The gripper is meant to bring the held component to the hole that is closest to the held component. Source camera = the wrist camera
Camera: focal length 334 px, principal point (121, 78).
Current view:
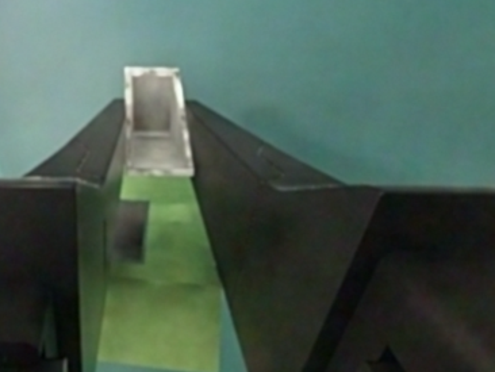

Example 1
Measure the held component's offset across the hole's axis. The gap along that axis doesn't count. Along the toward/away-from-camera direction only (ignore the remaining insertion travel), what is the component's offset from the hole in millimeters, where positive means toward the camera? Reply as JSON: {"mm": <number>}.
{"mm": -5}
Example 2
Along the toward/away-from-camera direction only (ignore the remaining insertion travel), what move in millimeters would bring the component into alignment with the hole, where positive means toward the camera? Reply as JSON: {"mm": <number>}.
{"mm": 5}
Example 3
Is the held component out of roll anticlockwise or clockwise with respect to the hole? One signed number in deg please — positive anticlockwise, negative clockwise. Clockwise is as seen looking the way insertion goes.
8.0
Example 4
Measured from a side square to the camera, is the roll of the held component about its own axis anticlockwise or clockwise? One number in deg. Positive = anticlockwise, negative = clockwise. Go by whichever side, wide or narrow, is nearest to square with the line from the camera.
6.9
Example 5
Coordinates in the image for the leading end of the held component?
(153, 157)
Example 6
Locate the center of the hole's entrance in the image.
(113, 224)
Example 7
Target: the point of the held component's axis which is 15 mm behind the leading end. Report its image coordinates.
(154, 111)
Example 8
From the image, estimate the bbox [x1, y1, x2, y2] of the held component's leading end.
[123, 141, 193, 177]
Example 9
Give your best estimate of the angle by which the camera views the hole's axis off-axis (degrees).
60.4
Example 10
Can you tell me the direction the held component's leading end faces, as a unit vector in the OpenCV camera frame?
[-0.01, 0.99, 0.13]
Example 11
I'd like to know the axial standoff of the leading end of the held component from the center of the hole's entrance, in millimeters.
20
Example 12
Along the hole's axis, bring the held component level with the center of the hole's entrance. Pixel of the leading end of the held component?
(152, 217)
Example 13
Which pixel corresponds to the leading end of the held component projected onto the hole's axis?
(114, 162)
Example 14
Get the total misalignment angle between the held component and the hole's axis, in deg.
1.5
